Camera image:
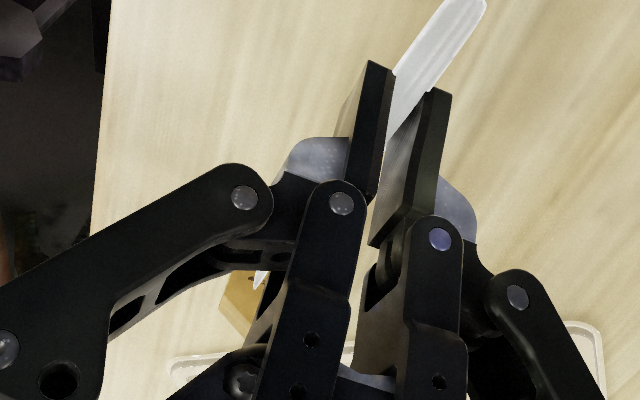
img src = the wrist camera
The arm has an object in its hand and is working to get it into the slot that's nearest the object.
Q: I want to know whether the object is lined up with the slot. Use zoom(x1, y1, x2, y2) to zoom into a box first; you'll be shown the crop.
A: zoom(220, 230, 340, 350)
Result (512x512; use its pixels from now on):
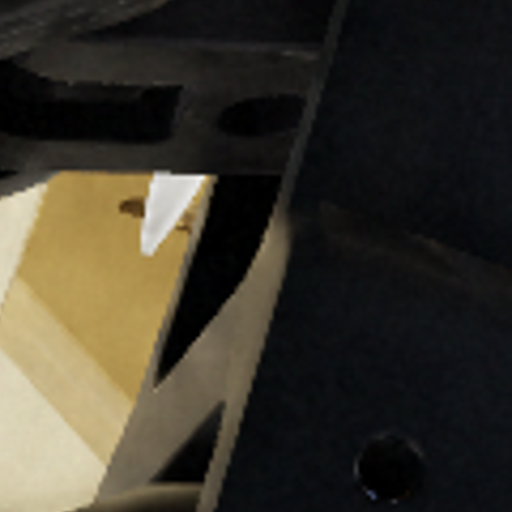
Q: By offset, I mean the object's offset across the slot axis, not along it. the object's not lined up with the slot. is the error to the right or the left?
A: to the left
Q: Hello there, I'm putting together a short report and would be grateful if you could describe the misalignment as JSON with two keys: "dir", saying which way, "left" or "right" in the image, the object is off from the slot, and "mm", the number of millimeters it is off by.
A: {"dir": "left", "mm": 1.1}
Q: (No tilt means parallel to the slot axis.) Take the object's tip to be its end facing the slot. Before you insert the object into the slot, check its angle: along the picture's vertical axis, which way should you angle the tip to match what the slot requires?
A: Up
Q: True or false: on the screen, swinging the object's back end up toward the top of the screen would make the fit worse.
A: True
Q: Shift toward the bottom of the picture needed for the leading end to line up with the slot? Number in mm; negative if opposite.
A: -5.1
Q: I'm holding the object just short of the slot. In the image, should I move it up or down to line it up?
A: up
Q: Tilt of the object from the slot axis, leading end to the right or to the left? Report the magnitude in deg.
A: Left, 6°
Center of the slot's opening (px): (239, 231)
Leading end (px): (231, 278)
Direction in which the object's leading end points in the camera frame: [-0.30, 0.49, 0.82]
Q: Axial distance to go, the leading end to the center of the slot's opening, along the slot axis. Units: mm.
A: Can't tell exactly when looking along the axis: roughly 0 to 7 mm. A look from the side would help.
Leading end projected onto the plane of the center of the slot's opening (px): (226, 283)
